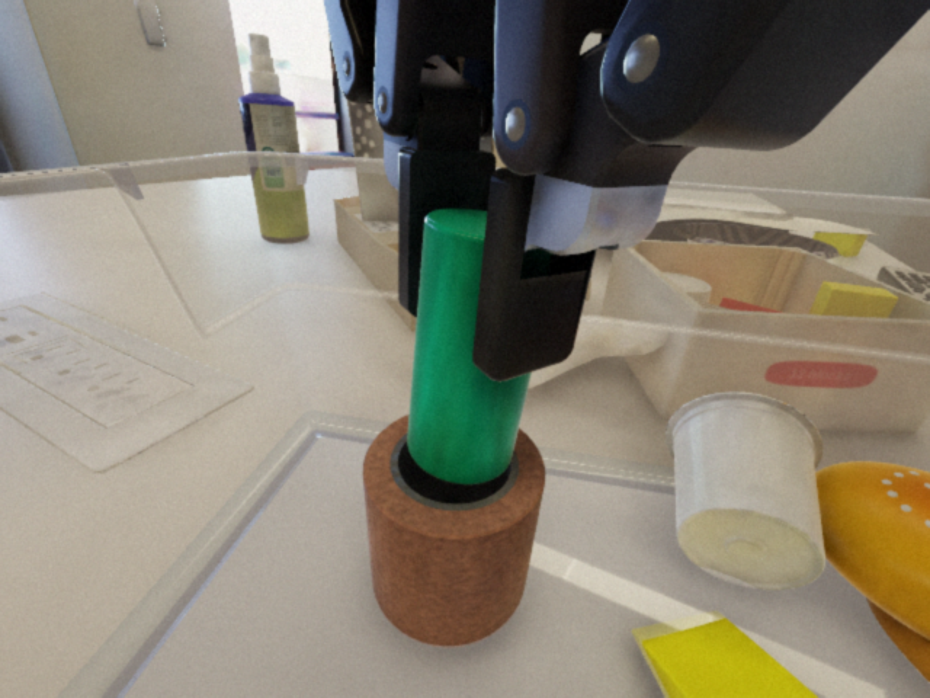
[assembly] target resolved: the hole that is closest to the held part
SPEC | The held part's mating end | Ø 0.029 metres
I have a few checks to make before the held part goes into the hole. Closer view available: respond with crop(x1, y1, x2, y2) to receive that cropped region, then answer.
crop(370, 340, 570, 540)
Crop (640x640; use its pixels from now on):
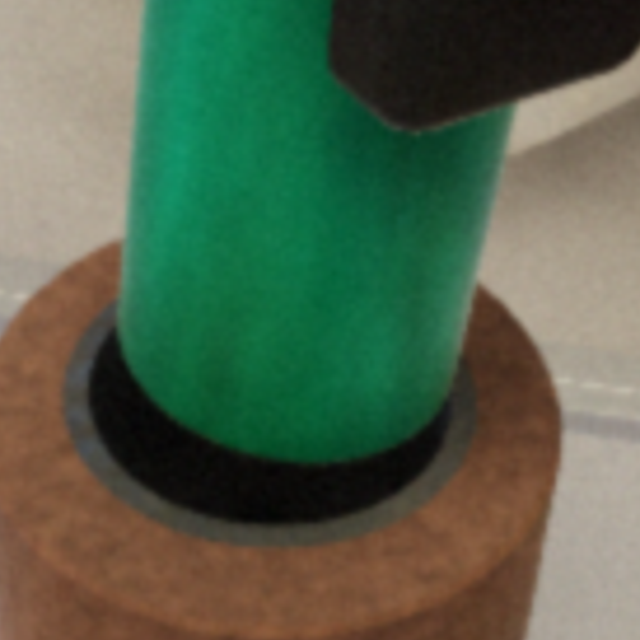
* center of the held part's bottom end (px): (285, 341)
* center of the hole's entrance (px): (271, 382)
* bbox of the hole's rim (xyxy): [88, 268, 451, 525]
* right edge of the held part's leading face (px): (454, 363)
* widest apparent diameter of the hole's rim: 364 px
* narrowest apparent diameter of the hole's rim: 255 px
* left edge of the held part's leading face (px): (115, 320)
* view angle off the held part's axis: 50.0°
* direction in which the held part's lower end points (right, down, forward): [-0.14, 0.88, 0.46]
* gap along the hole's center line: 2.9 mm
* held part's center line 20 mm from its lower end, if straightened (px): (297, 143)
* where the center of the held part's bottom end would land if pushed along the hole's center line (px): (284, 368)
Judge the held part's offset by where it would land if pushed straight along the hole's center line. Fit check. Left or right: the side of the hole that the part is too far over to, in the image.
Right
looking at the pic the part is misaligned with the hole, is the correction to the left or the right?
to the left
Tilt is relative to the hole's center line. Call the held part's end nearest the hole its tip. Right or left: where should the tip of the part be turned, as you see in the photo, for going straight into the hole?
right
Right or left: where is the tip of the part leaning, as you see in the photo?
left
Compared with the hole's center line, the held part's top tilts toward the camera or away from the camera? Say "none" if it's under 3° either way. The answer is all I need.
none
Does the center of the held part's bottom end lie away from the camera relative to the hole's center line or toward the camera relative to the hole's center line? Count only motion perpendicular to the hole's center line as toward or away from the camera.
away
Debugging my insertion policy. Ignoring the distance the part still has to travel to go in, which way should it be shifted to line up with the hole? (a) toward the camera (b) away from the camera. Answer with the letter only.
a
